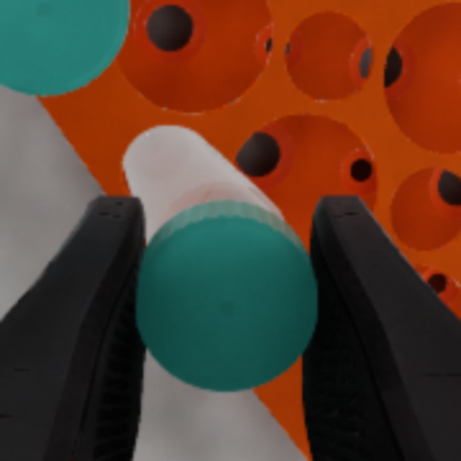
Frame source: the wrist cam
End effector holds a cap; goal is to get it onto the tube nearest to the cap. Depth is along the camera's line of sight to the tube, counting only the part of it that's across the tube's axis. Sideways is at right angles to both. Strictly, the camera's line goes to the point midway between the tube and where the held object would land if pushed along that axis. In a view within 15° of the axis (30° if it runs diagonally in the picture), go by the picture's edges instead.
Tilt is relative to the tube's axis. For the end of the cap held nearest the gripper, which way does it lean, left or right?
left

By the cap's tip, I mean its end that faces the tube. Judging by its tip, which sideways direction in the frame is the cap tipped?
Right

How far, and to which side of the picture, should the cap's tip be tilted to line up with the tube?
5° to the left

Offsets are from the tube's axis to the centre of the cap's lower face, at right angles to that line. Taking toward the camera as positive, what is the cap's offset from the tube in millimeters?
-3.6 mm

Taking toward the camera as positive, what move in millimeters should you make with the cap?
3.6 mm

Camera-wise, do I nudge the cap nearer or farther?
nearer

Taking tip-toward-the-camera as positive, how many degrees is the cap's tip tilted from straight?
-6 degrees

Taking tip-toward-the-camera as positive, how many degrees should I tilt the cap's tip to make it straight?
6 degrees
